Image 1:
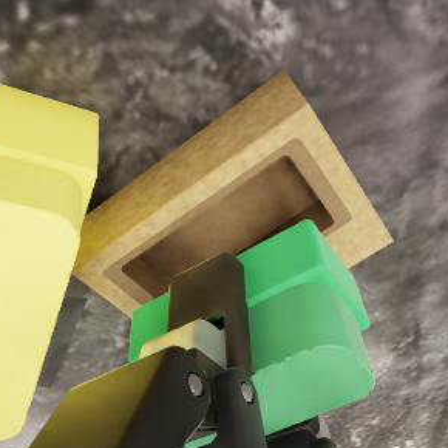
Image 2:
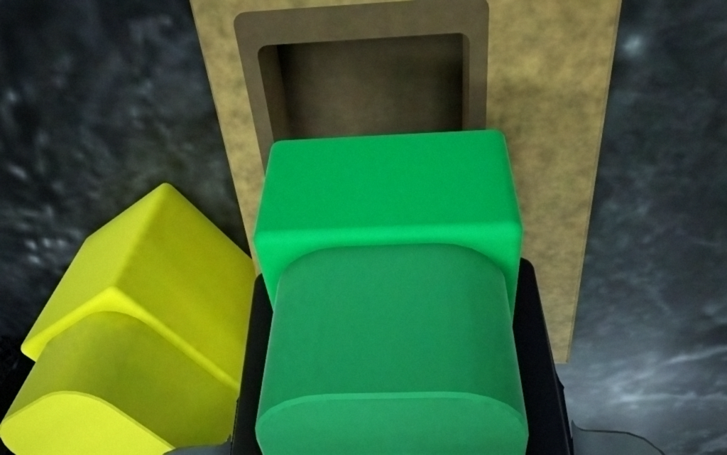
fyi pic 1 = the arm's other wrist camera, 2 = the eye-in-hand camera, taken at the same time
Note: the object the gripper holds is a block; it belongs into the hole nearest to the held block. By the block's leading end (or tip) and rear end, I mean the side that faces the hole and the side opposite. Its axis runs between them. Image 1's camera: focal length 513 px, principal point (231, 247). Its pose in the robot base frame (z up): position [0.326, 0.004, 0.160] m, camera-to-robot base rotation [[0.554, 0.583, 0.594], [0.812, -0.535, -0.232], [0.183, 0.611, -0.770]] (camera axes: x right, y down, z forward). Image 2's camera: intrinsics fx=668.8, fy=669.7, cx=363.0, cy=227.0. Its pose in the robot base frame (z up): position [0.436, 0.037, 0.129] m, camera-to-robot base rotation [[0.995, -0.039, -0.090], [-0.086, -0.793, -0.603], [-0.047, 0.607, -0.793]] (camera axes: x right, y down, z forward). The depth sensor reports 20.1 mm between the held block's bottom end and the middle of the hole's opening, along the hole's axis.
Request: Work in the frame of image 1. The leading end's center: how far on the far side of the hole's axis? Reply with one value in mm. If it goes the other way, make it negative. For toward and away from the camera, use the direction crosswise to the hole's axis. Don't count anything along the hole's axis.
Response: 4.5

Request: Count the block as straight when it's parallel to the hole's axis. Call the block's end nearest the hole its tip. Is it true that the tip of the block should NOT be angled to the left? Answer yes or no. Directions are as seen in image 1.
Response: no

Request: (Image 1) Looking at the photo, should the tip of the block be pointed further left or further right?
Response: It should be pointed further left.

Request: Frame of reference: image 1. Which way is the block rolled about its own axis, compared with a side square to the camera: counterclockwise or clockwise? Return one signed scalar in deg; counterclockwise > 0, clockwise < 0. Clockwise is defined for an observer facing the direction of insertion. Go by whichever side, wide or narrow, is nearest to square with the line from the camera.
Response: 27.9

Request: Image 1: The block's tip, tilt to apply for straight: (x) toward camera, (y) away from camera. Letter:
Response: y

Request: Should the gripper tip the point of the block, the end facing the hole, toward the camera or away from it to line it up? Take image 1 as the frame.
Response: Away from it
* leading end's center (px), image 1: (242, 295)
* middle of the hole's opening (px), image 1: (229, 245)
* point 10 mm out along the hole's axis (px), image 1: (234, 264)
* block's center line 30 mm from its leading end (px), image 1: (252, 379)
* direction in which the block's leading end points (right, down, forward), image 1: [-0.08, -0.68, 0.73]
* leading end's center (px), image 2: (397, 287)
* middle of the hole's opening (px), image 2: (376, 207)
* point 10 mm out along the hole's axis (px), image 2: (374, 240)
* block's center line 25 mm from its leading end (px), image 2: (398, 424)
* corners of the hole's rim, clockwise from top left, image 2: (255, 45), (469, 32), (466, 328), (310, 332)
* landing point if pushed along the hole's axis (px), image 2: (398, 215)
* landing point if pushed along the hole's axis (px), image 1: (230, 255)

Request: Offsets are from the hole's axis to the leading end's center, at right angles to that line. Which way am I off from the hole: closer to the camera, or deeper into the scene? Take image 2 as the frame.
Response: Deeper into the scene.

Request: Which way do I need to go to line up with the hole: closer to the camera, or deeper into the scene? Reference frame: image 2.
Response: Closer to the camera.
